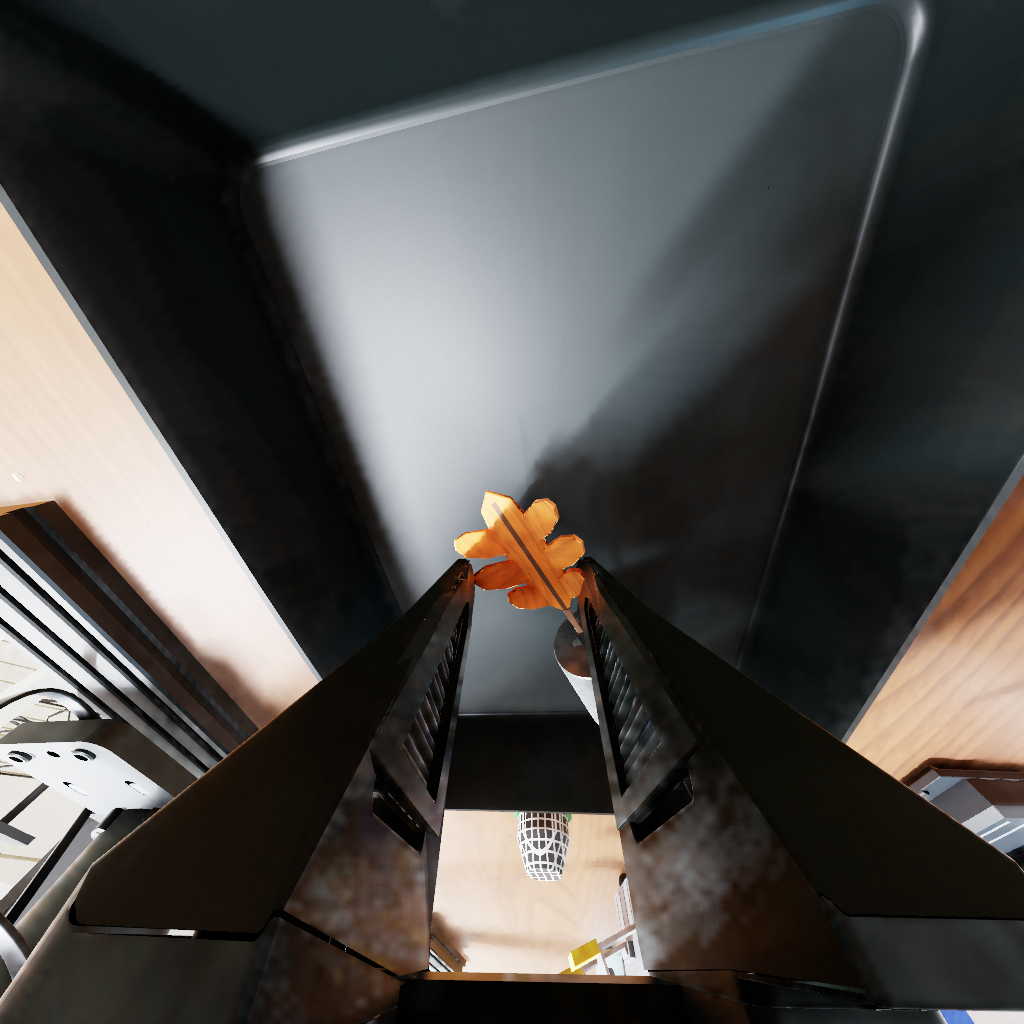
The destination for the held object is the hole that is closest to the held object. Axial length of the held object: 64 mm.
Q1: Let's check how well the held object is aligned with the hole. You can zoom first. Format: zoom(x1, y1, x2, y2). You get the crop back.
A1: zoom(490, 530, 670, 710)
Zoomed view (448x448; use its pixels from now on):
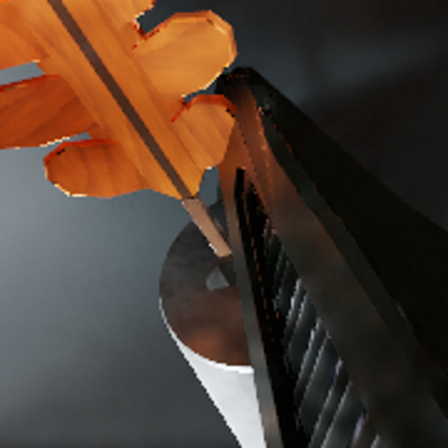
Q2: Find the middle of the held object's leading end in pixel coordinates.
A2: (226, 250)
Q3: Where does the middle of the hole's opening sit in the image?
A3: (254, 268)
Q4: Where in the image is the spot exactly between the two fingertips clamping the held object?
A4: (98, 106)
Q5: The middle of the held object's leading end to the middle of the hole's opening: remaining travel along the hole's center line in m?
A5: 0.0008 m
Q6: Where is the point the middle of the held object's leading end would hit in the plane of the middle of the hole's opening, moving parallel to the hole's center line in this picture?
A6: (228, 254)
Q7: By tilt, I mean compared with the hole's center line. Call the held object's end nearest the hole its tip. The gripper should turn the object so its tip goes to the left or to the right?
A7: So the tip goes to the left.
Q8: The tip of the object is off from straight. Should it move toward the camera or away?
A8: toward
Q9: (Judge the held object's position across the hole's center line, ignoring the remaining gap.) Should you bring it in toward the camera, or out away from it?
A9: In toward the camera
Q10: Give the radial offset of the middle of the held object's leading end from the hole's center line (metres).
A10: 0.0049
